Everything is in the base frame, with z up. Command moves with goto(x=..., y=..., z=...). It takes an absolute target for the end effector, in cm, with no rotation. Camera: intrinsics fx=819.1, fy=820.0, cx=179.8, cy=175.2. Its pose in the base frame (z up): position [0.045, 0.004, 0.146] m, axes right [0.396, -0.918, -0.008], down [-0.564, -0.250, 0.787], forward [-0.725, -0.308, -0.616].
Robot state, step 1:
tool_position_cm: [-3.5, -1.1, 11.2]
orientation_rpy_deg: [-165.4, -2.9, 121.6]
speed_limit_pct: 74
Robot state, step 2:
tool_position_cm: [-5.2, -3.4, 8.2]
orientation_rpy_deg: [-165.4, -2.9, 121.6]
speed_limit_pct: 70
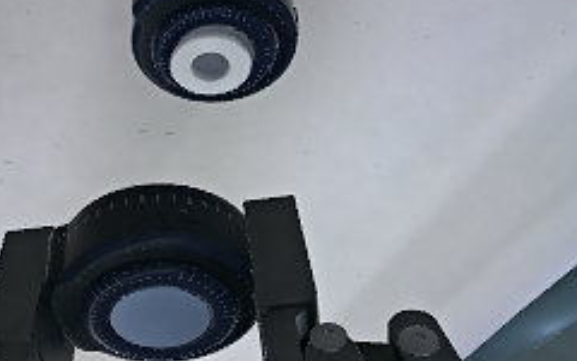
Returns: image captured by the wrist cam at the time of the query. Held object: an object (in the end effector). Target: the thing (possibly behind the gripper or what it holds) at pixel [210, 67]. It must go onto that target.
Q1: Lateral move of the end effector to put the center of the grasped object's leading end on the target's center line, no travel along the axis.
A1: goto(x=-4.6, y=-4.1, z=8.2)
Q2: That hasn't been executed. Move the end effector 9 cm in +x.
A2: goto(x=3.8, y=-3.4, z=8.2)
